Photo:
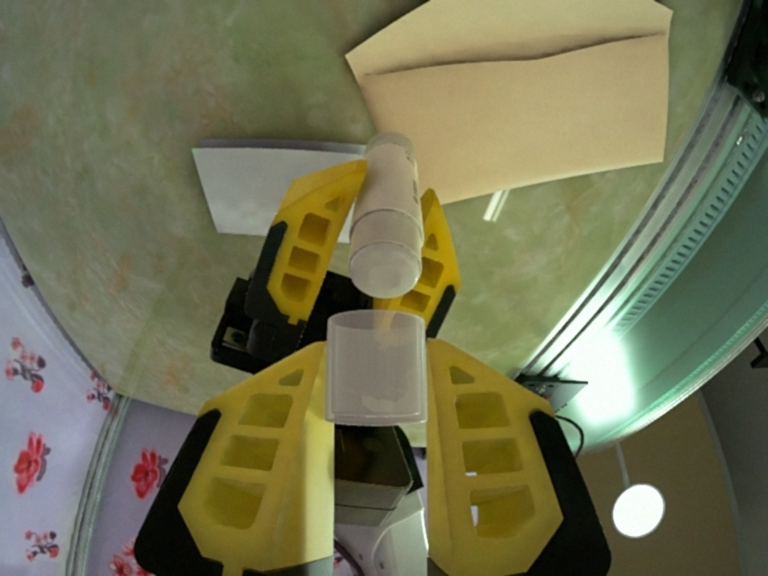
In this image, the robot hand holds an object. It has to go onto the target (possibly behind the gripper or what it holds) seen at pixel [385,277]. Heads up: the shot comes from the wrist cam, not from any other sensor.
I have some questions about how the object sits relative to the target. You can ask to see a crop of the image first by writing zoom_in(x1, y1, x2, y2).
zoom_in(180, 160, 470, 450)
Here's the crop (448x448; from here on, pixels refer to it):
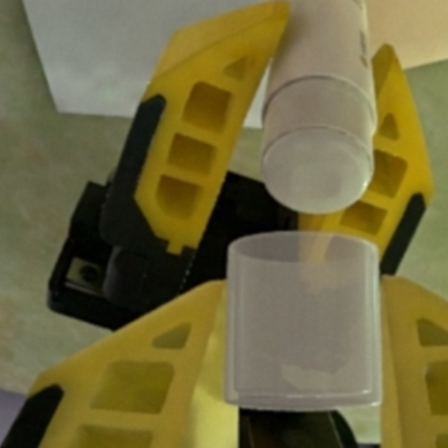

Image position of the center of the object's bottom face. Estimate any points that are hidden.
(303, 249)

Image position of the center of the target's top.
(316, 182)

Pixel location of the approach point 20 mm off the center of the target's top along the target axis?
(315, 266)

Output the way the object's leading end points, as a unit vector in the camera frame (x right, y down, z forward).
[0.00, -0.95, 0.31]

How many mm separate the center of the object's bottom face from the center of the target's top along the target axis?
16.2 mm

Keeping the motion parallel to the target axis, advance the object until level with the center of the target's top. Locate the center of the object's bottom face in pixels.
(305, 182)

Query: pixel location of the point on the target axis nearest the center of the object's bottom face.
(315, 248)

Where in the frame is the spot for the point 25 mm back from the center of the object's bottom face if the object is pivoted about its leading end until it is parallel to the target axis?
(298, 384)

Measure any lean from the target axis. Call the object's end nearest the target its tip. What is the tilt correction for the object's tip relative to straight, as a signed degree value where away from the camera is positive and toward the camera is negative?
+26°

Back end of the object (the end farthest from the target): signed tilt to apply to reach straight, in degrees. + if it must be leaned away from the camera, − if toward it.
-26°

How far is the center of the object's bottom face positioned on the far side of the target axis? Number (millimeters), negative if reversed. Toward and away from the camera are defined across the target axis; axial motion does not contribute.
+0.2
